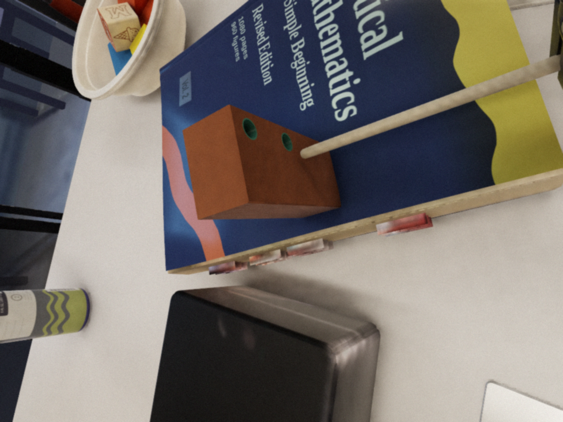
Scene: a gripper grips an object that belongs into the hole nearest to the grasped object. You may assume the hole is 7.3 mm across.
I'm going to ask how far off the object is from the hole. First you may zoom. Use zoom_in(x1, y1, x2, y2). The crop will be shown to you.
zoom_in(280, 110, 380, 210)
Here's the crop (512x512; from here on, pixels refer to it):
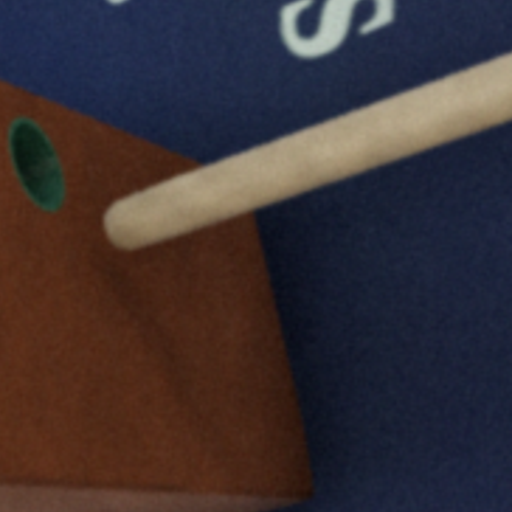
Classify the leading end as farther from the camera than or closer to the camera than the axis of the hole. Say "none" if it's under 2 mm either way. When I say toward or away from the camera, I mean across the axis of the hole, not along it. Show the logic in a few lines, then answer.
Leading end at (113, 229), hole at (37, 164)
Gap along the axis ≈ 2.3 mm
Pushed straight in, it lands at (90, 238)
Its miss has a component of 23.1 px farther from the camera
Scale that way ≈ 5.15 px/mm
Offset = 23.1 / 5.15 = 4.5 mm
Answer: Farther
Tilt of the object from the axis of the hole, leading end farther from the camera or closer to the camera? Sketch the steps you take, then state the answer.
If it were straight, the object would be seen about 65° from end-on
It's seen about 69° from end-on
Its rear end leans 69 - 65 = 4° farther from the camera, so its leading end points closer to the camera
Answer: Closer
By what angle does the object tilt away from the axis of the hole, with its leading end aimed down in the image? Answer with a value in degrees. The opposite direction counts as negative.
-2
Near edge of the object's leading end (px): (104, 233)
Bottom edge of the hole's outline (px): (53, 206)
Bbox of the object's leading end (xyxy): [101, 205, 124, 254]
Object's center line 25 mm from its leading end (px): (391, 130)
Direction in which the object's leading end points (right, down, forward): [-0.86, 0.24, 0.45]
